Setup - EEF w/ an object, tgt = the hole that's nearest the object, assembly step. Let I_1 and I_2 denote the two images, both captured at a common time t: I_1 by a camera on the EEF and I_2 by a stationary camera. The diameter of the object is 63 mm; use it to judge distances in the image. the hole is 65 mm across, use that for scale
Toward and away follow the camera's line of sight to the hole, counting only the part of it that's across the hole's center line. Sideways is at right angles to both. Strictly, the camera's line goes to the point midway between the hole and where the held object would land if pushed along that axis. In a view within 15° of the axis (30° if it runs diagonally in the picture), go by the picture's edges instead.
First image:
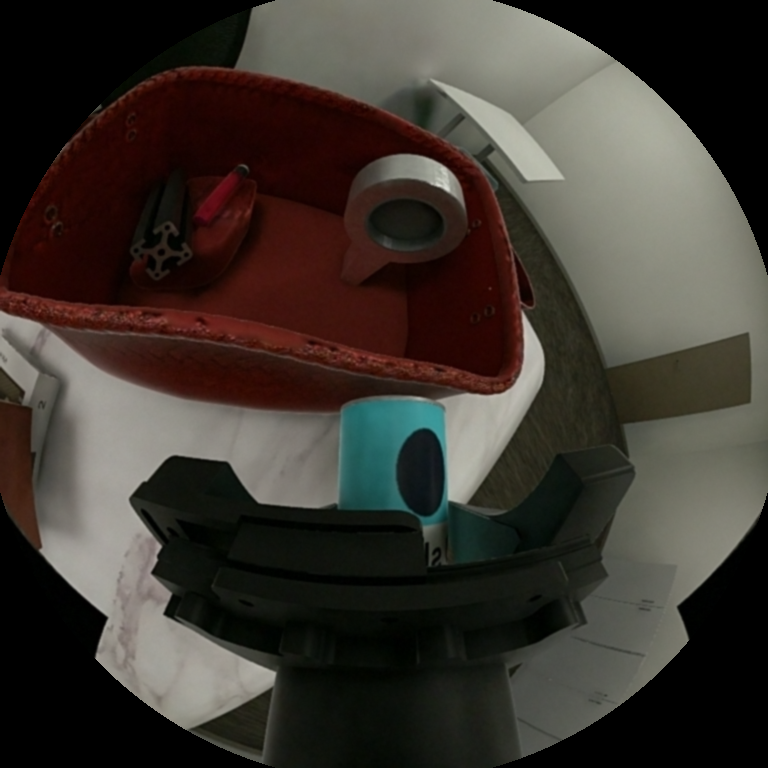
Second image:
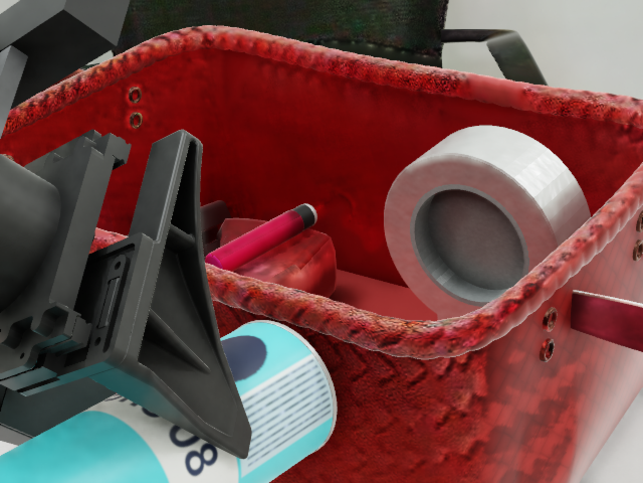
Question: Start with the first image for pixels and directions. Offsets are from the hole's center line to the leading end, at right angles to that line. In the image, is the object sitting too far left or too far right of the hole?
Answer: Left
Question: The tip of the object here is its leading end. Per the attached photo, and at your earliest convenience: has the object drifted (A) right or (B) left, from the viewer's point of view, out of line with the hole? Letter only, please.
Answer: B
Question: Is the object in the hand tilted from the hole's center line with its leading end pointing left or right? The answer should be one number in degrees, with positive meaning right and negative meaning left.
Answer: -3
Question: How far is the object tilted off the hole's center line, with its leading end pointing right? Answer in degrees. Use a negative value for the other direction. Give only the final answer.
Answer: -3
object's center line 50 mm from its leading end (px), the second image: (202, 434)
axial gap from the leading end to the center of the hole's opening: 154.8 mm
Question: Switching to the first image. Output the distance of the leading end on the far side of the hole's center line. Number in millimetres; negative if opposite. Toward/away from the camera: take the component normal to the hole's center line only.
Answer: -7.3
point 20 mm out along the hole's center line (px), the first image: (405, 244)
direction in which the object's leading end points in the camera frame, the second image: [0.60, -0.29, 0.75]
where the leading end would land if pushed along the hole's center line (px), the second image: (456, 236)
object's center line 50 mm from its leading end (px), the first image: (393, 495)
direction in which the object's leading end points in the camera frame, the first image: [0.01, -0.94, 0.35]
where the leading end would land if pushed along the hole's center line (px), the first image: (401, 221)
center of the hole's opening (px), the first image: (405, 227)
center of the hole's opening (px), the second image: (467, 246)
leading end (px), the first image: (393, 411)
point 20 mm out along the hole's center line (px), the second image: (448, 263)
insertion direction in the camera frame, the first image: [0.06, -0.97, 0.22]
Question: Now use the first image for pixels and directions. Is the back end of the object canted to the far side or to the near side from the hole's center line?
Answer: near side
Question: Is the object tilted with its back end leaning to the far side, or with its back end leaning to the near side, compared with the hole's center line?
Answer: near side
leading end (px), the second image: (278, 388)
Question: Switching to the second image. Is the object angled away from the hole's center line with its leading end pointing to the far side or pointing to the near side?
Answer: far side
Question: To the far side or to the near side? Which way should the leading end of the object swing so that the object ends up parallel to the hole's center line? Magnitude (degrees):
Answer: near side, 6°
